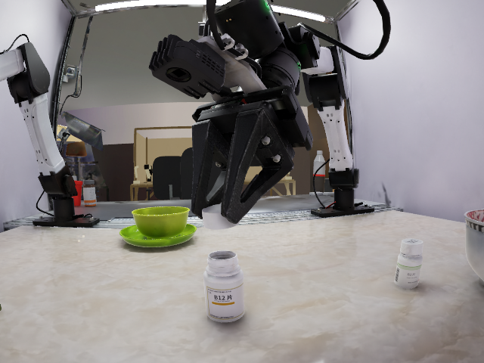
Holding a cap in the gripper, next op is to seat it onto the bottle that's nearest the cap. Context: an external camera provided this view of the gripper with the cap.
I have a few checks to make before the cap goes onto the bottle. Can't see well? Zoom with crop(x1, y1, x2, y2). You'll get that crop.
crop(180, 190, 280, 290)
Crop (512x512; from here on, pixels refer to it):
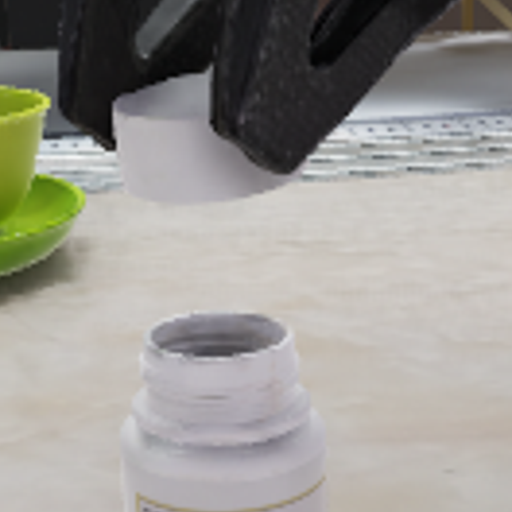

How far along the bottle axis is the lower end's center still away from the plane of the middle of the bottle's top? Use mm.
27.4 mm

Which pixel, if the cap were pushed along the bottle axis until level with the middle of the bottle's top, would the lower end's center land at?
[221, 343]

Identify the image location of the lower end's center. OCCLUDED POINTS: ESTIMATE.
[215, 173]

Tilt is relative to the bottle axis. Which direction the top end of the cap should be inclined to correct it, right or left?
It should be inclined to the right.

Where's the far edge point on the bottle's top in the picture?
[217, 309]

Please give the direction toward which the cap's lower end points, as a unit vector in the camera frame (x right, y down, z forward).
[0.10, 0.99, 0.13]

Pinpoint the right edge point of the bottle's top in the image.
[295, 330]

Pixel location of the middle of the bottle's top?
[218, 333]

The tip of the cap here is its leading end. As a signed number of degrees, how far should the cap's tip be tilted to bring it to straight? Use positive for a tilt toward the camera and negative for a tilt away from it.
+5°

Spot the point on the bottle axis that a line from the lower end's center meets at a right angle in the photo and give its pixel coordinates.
[211, 166]
